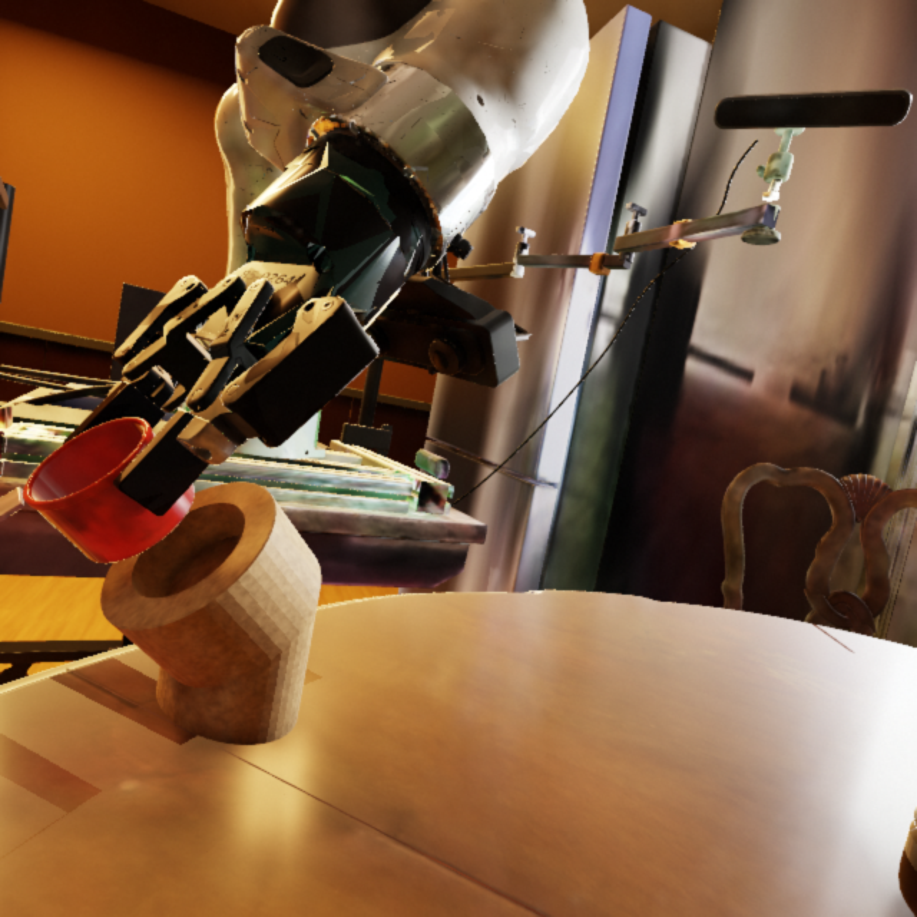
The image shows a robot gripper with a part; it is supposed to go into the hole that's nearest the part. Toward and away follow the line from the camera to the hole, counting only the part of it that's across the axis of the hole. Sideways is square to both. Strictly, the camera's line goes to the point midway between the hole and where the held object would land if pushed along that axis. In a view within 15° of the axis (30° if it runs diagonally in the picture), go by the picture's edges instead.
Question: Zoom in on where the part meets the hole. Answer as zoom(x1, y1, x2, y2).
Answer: zoom(60, 390, 350, 680)
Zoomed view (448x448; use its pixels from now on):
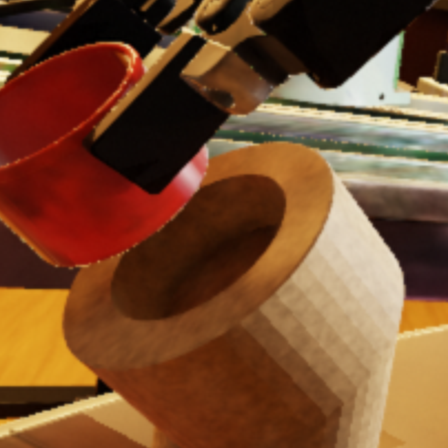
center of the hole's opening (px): [199, 242]
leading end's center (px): [125, 198]
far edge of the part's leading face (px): [98, 167]
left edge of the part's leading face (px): [42, 258]
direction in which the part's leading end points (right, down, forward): [0.29, 0.73, 0.62]
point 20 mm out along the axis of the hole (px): [154, 192]
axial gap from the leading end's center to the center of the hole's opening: 10.7 mm
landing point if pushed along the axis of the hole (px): [149, 223]
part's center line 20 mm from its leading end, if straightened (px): [78, 147]
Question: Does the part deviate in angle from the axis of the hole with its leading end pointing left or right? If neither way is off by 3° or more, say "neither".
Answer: neither
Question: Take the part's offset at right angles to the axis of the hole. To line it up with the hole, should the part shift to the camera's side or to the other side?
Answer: the camera's side
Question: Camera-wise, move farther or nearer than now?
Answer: Nearer
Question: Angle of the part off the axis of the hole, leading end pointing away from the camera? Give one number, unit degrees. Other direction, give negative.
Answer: 1
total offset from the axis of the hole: 25.3 mm
